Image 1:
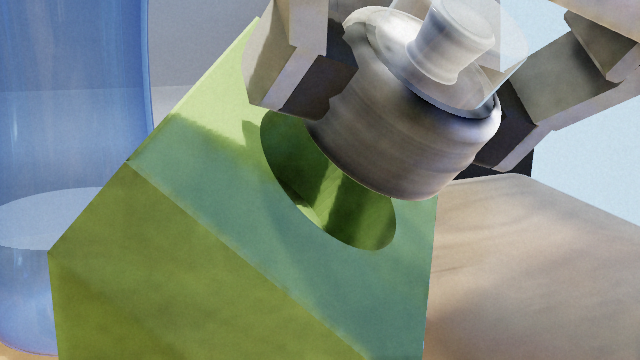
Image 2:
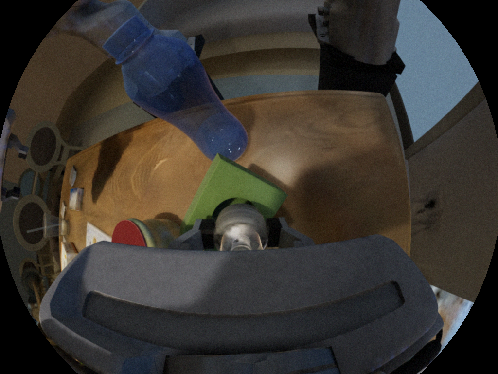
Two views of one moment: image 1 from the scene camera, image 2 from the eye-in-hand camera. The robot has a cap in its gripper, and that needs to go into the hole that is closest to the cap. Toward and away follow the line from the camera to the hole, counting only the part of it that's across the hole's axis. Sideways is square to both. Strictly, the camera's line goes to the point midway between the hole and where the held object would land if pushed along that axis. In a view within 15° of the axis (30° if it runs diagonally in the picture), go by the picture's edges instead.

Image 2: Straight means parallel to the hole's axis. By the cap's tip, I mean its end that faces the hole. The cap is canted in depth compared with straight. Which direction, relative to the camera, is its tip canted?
Away from the camera
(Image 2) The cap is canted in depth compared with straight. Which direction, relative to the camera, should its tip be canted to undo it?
Toward the camera
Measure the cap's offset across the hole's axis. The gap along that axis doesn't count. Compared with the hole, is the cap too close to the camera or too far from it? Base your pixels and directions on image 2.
Too close
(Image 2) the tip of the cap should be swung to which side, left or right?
left
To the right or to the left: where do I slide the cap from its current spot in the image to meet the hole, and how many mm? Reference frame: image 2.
To the left, 2.4 mm
